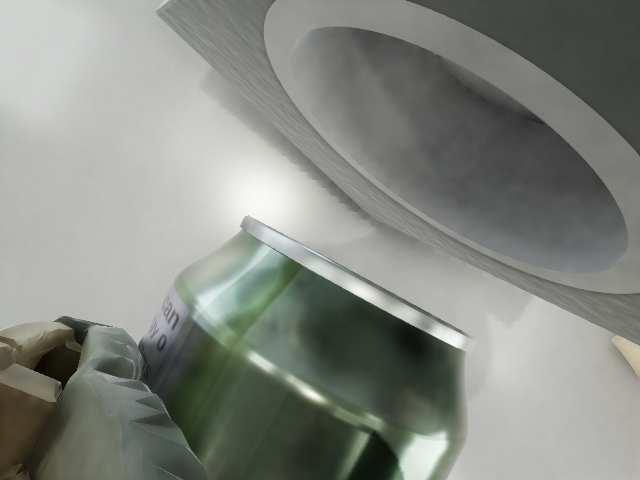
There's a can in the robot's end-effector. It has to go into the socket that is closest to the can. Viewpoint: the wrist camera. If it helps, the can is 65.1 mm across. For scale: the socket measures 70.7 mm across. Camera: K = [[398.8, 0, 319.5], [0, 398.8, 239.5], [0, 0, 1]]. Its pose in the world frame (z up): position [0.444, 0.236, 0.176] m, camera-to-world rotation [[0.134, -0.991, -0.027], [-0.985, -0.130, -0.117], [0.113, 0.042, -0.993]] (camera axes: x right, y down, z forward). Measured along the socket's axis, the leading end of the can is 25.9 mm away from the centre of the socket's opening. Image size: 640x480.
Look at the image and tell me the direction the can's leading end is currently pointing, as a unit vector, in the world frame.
[0.93, -0.36, -0.01]
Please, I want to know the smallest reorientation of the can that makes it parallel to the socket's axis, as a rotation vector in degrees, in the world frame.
[0, -1, -8]
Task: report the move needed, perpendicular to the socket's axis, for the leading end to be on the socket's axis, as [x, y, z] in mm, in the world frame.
[0.9, 1.5, 5.2]
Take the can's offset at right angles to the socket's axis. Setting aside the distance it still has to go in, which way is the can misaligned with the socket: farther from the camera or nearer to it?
Farther
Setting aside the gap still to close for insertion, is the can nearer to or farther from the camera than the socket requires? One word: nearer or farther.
farther
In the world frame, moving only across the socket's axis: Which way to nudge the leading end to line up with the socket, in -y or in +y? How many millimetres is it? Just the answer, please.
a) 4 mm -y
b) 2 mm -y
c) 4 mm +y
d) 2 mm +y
d
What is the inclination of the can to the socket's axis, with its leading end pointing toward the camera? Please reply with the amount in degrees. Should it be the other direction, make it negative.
+1.2
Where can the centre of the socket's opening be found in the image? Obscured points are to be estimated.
[431, 169]
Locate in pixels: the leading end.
[357, 273]
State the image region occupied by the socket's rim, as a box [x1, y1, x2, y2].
[291, 27, 625, 273]
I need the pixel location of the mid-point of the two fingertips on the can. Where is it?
[256, 434]
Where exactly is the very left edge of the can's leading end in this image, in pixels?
[251, 216]
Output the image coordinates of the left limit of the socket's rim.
[293, 75]
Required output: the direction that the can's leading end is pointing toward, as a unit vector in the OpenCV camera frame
[0.48, -0.88, 0.03]
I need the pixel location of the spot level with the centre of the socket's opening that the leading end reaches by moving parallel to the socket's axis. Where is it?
[428, 177]
